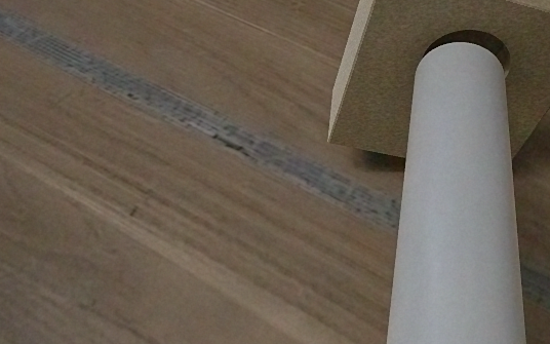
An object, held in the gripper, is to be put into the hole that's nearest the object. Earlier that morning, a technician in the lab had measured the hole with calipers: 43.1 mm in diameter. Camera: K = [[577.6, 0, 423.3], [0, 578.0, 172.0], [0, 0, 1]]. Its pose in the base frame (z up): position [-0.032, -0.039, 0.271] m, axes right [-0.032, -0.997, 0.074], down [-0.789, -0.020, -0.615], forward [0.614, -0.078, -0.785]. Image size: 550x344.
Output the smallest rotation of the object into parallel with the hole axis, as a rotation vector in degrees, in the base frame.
[0, -7, 5]

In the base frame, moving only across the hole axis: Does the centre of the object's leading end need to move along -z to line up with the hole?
yes

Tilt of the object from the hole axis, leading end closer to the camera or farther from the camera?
farther

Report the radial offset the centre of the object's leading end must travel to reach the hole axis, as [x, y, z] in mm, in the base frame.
[0.0, -3.9, -2.1]

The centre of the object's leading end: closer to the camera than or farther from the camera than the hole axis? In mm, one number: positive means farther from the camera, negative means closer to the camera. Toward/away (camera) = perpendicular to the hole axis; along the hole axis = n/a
-3

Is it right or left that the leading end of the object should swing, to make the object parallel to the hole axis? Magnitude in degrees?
left, 3°

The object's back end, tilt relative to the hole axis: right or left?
left

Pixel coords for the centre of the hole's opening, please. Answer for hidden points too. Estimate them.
(465, 66)

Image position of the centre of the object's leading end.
(459, 78)

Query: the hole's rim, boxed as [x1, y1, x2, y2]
[421, 29, 510, 98]

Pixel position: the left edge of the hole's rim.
(421, 71)

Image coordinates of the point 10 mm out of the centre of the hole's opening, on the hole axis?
(467, 80)

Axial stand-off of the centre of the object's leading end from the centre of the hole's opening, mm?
11 mm

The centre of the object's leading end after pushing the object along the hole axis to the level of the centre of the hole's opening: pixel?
(458, 62)

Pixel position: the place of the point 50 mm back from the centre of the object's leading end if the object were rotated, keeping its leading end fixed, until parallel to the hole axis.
(467, 162)
